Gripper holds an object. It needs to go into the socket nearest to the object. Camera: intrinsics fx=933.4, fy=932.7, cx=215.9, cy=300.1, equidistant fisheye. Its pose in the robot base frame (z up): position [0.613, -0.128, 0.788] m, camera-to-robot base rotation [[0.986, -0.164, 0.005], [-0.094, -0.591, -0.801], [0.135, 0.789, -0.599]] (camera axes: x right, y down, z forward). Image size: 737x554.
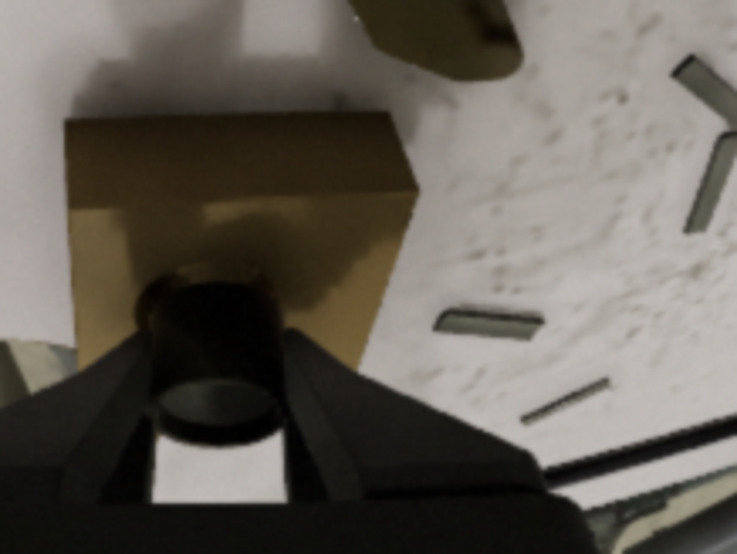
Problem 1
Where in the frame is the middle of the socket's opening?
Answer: [206, 309]
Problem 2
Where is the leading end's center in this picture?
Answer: [217, 321]
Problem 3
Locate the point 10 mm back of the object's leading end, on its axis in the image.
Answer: [218, 369]
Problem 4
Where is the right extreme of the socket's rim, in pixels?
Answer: [279, 297]
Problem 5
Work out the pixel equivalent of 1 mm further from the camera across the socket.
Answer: 3.3
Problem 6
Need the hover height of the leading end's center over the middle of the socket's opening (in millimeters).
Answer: 2.5
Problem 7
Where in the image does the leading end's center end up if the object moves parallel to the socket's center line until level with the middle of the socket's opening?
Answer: [215, 310]
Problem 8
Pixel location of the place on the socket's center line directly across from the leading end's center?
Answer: [208, 320]
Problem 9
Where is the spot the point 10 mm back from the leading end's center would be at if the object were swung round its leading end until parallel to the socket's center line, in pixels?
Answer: [225, 368]
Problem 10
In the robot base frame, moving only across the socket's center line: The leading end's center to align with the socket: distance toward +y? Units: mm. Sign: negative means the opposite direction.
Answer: 0.7
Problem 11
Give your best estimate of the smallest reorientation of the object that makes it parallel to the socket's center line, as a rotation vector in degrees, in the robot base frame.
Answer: [0, 8, 0]
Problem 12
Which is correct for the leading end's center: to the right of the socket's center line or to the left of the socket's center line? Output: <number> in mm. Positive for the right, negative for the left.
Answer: 1.6
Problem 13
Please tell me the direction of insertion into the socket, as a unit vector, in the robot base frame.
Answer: [0.00, 0.00, -1.00]
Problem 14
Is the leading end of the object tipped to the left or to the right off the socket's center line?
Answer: Right
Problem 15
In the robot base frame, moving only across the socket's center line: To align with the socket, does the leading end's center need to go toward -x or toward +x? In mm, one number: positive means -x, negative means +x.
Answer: 1.6
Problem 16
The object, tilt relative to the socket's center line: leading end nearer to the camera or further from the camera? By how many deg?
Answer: 0°
